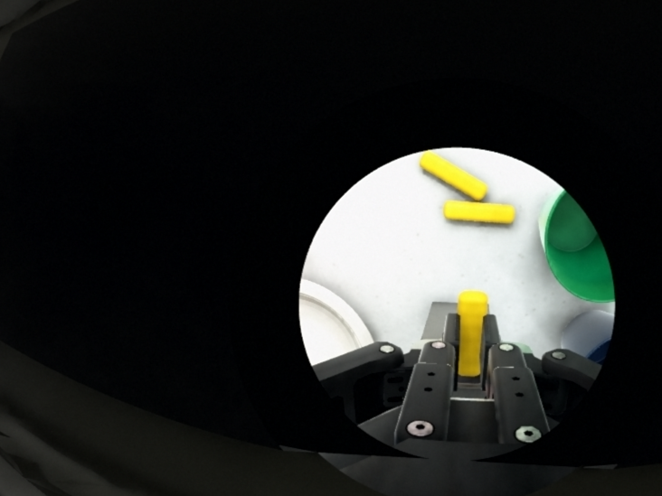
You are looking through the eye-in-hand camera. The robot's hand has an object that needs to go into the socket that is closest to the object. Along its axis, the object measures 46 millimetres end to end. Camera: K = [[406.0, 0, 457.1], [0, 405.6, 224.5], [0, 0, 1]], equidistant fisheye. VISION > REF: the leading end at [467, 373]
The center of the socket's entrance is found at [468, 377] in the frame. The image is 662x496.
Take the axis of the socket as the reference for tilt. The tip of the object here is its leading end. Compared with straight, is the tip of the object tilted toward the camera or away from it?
The tip is tilted 8° away from the camera.
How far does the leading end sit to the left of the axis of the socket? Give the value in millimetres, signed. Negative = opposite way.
0.6
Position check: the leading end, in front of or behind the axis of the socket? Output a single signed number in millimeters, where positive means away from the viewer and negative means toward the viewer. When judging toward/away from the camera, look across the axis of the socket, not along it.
-1.6
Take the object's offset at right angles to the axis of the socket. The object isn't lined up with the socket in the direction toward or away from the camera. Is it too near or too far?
Too near
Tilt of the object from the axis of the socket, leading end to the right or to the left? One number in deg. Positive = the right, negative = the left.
-1
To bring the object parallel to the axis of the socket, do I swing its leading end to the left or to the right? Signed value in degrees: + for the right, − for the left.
1
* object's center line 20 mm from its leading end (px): [470, 340]
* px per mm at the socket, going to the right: 2.0
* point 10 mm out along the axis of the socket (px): [469, 360]
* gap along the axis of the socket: 3.6 mm
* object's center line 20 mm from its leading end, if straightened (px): [469, 337]
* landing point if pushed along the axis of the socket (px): [467, 379]
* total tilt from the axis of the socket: 8°
